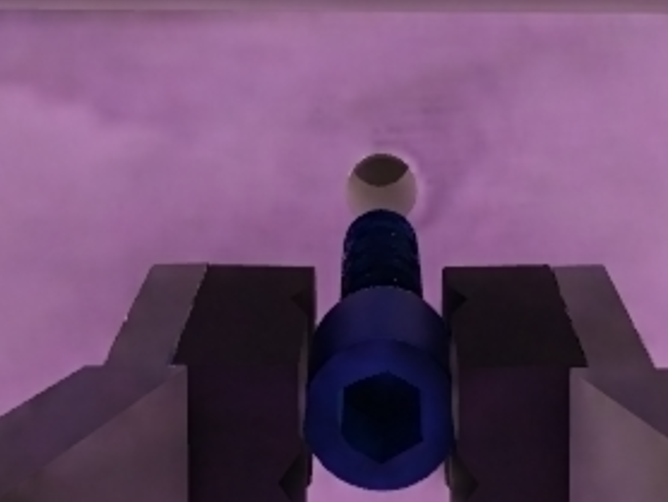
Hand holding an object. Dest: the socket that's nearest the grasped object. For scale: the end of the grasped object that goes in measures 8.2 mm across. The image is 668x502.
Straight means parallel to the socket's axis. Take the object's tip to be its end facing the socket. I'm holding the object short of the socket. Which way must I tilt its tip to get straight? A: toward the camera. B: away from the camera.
B
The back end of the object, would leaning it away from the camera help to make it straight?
No
